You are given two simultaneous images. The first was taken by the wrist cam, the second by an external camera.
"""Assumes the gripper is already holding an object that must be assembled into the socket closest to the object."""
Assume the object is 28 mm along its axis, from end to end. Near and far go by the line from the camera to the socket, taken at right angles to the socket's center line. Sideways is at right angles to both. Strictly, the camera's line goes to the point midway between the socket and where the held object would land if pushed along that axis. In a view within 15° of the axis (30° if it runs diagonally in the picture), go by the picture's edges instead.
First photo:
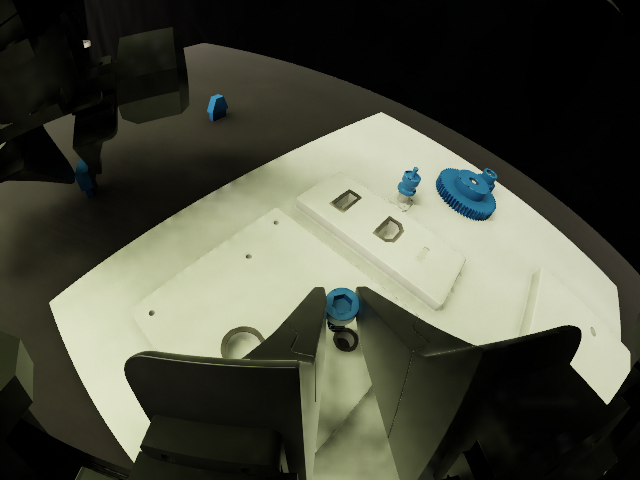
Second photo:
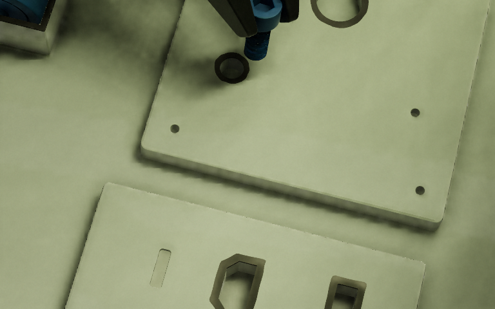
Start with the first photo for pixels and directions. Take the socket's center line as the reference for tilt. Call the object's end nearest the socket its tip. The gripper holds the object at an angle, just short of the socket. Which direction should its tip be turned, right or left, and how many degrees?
Left, 2 degrees
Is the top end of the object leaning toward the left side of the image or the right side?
Left side
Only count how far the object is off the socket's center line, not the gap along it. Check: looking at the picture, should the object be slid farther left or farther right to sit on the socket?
Farther right
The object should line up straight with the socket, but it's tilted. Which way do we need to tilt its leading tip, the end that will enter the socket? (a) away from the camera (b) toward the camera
b
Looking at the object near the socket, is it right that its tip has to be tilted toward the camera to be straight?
Yes
